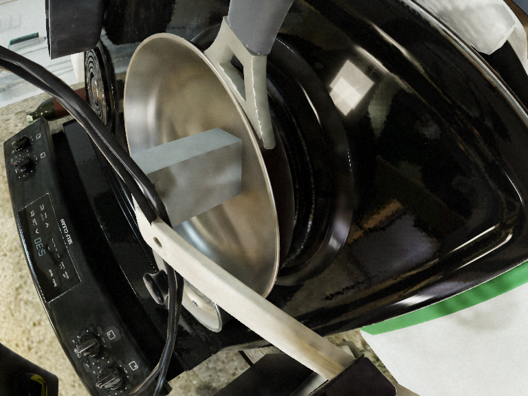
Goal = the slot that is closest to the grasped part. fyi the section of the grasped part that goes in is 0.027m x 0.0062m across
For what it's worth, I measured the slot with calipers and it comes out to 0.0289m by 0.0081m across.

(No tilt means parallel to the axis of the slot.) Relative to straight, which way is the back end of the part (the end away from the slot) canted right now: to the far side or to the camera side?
Far side

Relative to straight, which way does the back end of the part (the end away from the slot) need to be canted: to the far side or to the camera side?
Camera side

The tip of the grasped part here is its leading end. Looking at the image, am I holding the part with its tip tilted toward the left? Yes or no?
Yes

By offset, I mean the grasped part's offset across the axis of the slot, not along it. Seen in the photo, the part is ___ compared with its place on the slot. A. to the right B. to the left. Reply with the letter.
B
